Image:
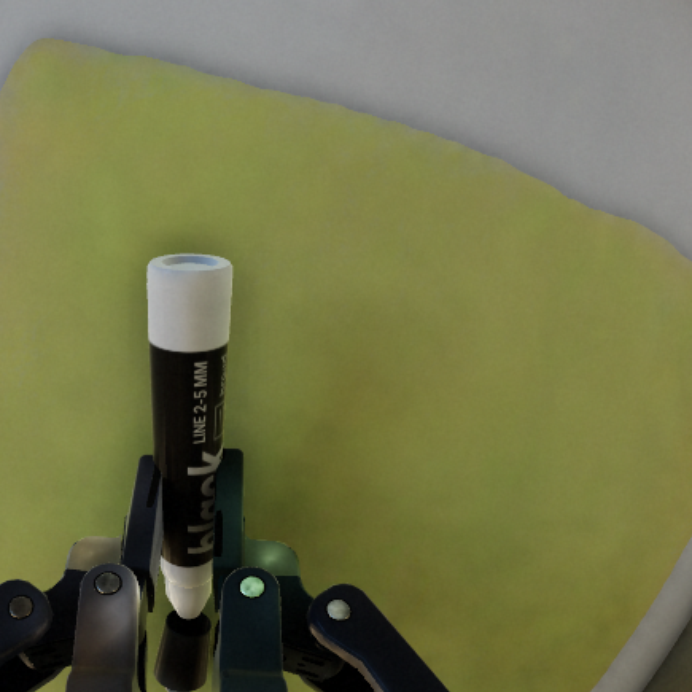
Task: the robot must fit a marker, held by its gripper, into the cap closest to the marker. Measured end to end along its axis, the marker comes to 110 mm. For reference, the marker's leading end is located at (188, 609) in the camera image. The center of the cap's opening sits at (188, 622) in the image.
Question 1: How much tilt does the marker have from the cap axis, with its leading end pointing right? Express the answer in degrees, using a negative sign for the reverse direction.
6

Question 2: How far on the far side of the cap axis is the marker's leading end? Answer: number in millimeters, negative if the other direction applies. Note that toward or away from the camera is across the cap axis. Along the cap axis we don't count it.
3.0

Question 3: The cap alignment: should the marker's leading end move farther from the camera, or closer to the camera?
Closer

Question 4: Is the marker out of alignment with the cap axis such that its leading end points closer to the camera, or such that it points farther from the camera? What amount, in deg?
Farther, 14°

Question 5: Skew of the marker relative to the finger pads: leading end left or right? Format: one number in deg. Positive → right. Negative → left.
1
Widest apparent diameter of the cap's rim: 45 px
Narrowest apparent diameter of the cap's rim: 27 px
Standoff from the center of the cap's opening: 3.0 mm
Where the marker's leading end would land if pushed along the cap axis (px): (187, 616)
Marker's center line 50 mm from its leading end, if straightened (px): (212, 469)
